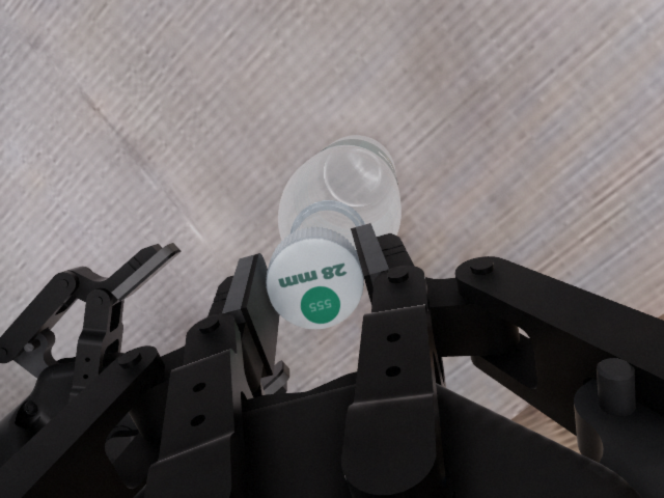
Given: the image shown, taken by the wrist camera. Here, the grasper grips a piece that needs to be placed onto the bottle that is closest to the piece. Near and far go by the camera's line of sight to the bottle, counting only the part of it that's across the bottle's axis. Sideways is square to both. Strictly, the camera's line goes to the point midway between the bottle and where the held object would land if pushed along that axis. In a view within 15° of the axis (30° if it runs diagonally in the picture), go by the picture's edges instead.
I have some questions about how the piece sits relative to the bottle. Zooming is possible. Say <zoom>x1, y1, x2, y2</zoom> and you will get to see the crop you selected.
<zoom>260, 160, 430, 330</zoom>
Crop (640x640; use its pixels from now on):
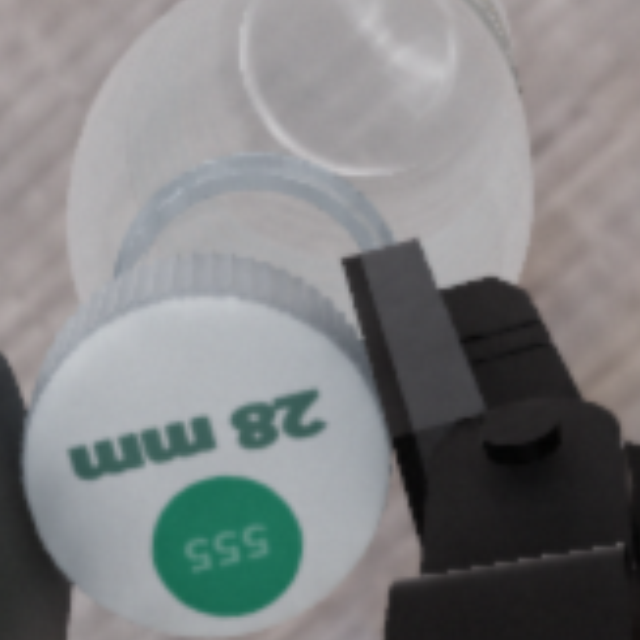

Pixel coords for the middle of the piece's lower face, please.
(208, 421)

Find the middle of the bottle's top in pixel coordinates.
(241, 343)

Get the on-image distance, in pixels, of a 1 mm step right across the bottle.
10.1

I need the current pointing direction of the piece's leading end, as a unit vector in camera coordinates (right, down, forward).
[-0.01, -0.24, 0.97]

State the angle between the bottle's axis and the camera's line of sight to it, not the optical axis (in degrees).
16 degrees

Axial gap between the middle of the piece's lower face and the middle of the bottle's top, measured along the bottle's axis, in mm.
20.7 mm

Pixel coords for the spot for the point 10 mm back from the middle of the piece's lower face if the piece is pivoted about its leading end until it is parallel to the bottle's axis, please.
(192, 456)

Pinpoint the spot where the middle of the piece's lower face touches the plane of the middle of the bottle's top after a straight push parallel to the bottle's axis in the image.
(238, 360)

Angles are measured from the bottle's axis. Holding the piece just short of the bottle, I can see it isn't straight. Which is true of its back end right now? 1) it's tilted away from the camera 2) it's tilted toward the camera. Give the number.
2

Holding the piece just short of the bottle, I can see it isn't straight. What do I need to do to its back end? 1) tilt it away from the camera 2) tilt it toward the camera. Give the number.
1

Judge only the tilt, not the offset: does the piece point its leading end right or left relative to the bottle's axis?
left

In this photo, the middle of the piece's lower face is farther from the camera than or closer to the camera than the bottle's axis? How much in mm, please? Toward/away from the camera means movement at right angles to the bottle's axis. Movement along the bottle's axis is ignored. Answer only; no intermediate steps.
farther, 1.8 mm
